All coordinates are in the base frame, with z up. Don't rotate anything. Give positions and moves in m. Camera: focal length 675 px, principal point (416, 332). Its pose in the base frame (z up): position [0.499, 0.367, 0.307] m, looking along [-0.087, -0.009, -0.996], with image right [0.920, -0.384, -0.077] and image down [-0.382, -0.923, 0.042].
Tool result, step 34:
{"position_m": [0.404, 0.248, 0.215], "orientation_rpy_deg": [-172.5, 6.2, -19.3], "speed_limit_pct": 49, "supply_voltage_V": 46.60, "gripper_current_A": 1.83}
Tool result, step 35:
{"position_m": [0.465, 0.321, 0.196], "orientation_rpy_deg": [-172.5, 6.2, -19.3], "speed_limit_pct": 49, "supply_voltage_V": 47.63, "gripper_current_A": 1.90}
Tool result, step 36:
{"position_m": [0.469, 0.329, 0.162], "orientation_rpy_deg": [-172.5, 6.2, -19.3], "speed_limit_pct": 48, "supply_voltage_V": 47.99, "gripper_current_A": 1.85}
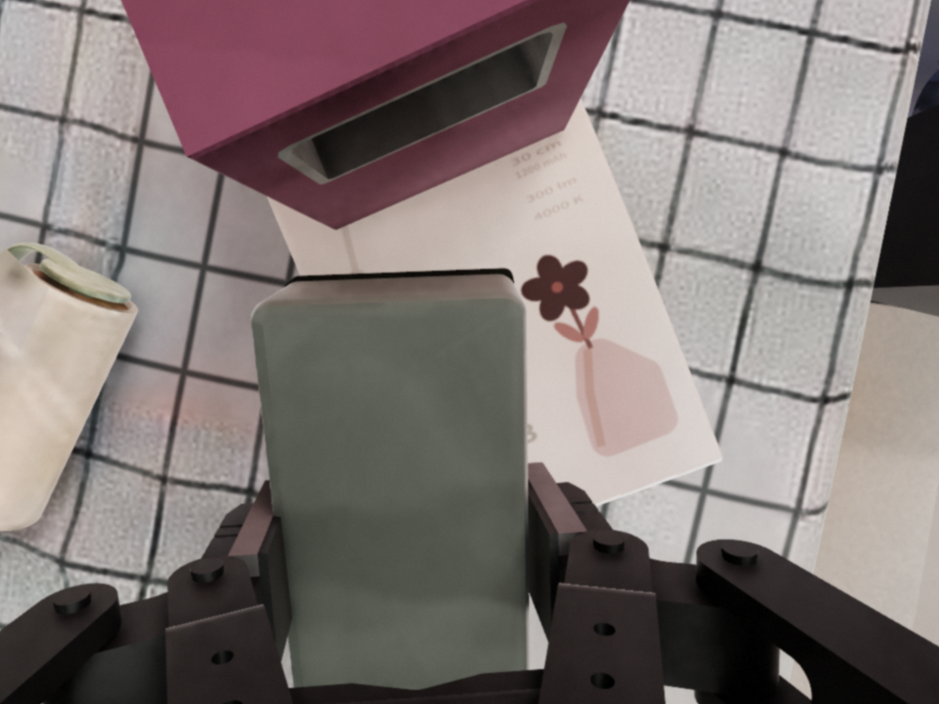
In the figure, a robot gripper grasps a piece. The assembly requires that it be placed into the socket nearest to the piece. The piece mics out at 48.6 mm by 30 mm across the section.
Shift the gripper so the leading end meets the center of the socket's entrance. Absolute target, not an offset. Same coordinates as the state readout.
[0.487, 0.356, 0.159]
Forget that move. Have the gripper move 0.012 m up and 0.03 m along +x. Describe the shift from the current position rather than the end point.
[0.030, 0.000, 0.012]
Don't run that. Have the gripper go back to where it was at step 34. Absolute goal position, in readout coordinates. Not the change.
[0.404, 0.248, 0.215]
